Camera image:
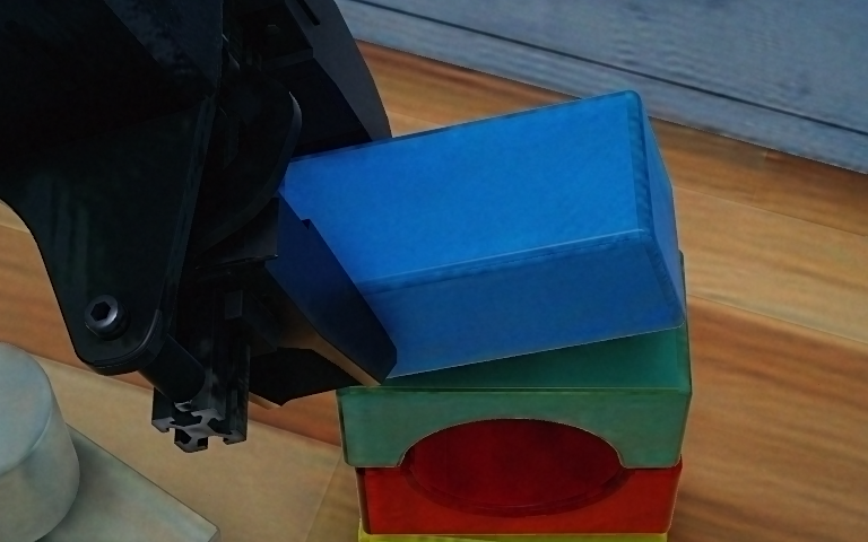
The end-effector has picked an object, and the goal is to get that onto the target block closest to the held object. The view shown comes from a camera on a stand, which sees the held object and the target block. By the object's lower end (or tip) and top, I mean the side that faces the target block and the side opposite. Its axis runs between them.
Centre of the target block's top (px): [513, 316]
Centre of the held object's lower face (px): [503, 287]
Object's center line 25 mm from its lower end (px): [461, 207]
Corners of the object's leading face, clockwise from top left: [334, 248], [672, 184], [688, 329], [334, 391]
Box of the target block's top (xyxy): [335, 243, 693, 393]
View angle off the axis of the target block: 31°
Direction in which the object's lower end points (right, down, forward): [0.29, 0.51, 0.81]
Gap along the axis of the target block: 10.9 mm
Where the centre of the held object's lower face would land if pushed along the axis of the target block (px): [502, 321]

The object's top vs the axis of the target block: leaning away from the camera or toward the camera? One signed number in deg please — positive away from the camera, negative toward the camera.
-1

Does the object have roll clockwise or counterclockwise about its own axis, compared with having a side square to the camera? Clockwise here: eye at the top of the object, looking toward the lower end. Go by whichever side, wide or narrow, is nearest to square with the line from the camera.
Clockwise

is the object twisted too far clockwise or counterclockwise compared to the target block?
counterclockwise

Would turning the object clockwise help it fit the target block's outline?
Yes.

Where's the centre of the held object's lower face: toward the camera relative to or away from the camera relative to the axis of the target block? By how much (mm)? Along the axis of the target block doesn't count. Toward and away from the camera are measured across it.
Toward, 1.0 mm

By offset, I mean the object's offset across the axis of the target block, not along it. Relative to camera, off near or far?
Near
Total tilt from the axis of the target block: 17°
